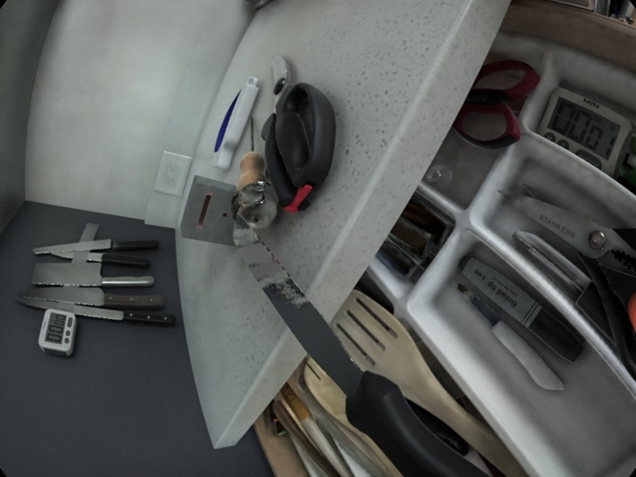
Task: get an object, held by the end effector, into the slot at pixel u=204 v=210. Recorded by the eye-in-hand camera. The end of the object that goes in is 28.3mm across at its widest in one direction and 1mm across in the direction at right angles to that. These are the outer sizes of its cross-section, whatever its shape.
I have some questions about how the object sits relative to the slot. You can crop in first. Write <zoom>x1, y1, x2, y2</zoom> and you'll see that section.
<zoom>130, 120, 350, 340</zoom>
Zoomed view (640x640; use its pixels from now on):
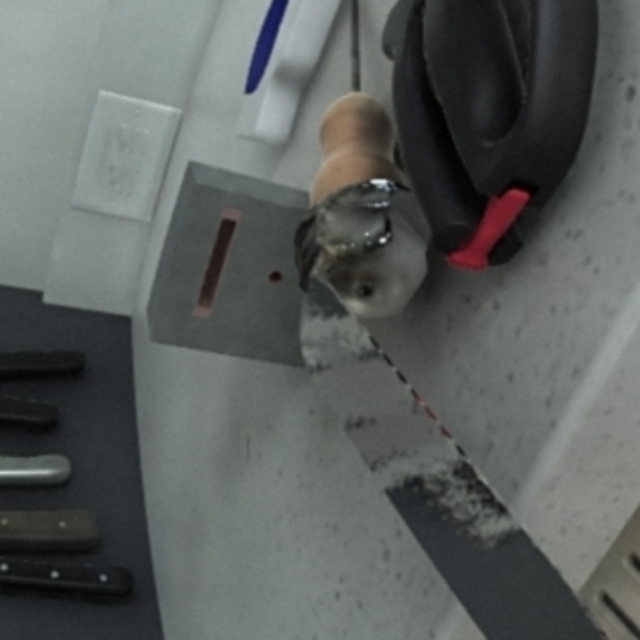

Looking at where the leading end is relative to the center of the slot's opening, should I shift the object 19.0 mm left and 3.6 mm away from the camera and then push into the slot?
Not yet. Tilt the object's rear end 4° left and 7° towards the camera, pivoting on its leading end. Twist it 12° clockwise, as seen from its rear end. Then make that move, and guide it straight in.
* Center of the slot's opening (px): [216, 264]
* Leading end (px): [303, 307]
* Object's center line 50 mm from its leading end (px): [380, 418]
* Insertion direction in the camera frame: [-0.49, -0.46, 0.74]
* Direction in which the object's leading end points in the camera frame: [-0.56, -0.53, 0.63]
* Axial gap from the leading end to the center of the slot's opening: 59.5 mm
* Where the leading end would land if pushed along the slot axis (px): [263, 231]
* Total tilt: 8°
